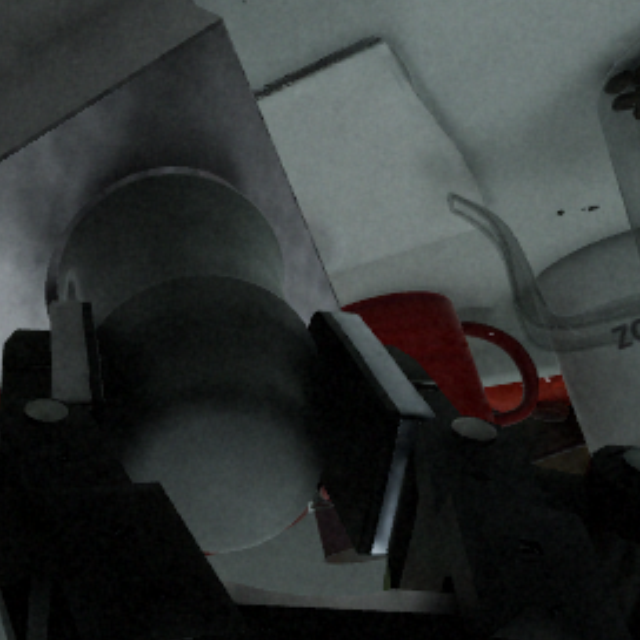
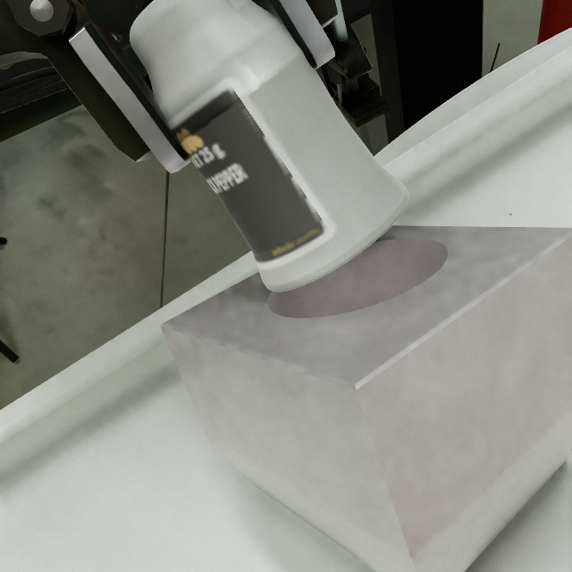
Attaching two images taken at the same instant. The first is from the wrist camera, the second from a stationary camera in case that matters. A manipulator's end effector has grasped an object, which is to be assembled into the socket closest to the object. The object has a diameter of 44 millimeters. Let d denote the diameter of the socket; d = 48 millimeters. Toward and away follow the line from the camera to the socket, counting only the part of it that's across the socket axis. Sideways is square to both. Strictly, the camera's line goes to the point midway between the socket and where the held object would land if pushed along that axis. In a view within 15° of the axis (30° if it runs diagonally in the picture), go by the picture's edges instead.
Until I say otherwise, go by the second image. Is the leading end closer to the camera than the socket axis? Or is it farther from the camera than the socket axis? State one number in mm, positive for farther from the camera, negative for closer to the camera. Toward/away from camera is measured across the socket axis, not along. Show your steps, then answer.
The second image: leading end at (337, 240), socket at (355, 274)
The first image: leading end at (169, 279), socket at (157, 278)
Let g be the gap along the axis, d the offset away from the second image's camera, and s the offset to the right in the second image
s ≈ -1.8 mm
In the second image it looks 9.8 mm out along the axis: 0.95 g + 0.32 d = 9.8
In the first image it looks 1.8 mm out along the axis: 0.55 g - 0.56 d + 0.62 s = 1.8
Solving: g = 9.1 mm, d = 3.7 mm
=> 3.7
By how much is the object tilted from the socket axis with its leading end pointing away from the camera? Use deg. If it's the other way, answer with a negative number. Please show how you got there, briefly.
If it were straight, the object would be seen about 74° from end-on
It's seen about 75° from end-on
Its back end leans 75 - 74 = 1° farther from the camera, so its leading end points closer to the camera
=> -1
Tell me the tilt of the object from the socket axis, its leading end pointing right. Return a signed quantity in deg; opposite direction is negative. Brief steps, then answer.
Leading end at (337, 240)
50 mm back along its center line: (223, 74)
If it were straight, that would be at (276, 46)
The difference has a component of 58.4 px left
At about 4.19 px/mm, that's 58.4 / 4.19 = 13.9 mm
Its back end leans asin(13.9 / 50) = 16° that way, so its leading end points right
=> 16
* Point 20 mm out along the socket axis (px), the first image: (195, 321)
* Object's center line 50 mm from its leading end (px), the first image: (203, 406)
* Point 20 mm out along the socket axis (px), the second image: (332, 202)
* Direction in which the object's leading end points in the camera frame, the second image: [0.56, 0.78, 0.27]
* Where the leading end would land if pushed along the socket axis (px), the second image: (346, 272)
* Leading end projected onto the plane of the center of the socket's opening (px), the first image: (152, 261)
